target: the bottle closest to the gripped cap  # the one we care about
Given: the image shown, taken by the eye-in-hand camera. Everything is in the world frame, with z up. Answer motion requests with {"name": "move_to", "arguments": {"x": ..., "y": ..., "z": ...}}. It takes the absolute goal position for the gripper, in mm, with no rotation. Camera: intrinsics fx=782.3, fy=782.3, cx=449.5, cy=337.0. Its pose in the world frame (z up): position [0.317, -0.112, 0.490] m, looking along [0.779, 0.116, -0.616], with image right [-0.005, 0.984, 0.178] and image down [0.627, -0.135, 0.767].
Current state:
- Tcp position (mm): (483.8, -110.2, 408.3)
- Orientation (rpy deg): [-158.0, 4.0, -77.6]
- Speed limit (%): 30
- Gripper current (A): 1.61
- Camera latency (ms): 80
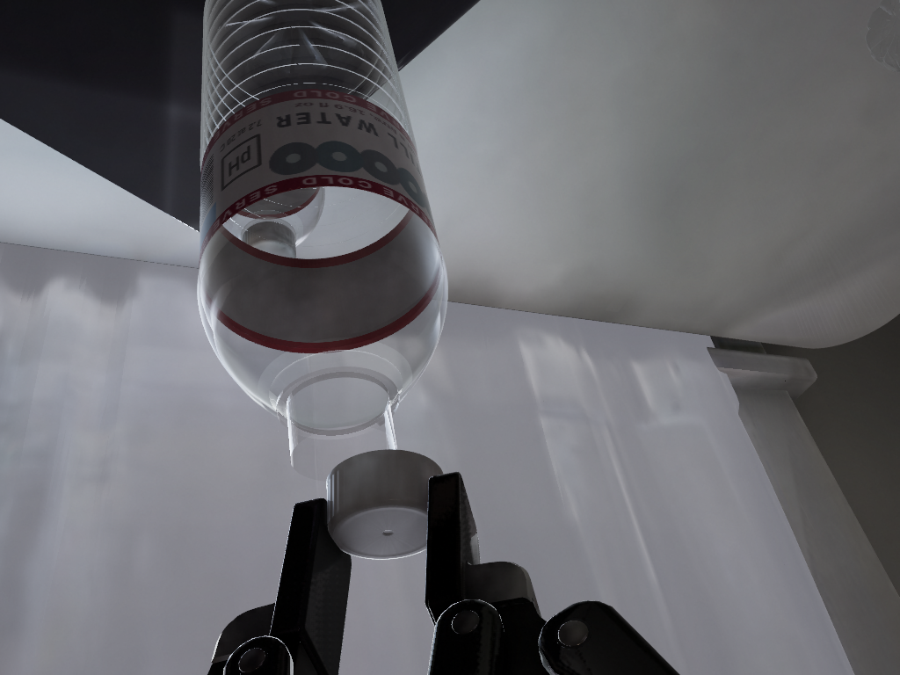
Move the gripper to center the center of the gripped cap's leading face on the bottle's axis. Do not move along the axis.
{"name": "move_to", "arguments": {"x": 473.2, "y": -118.6, "z": 408.3}}
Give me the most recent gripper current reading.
1.61 A
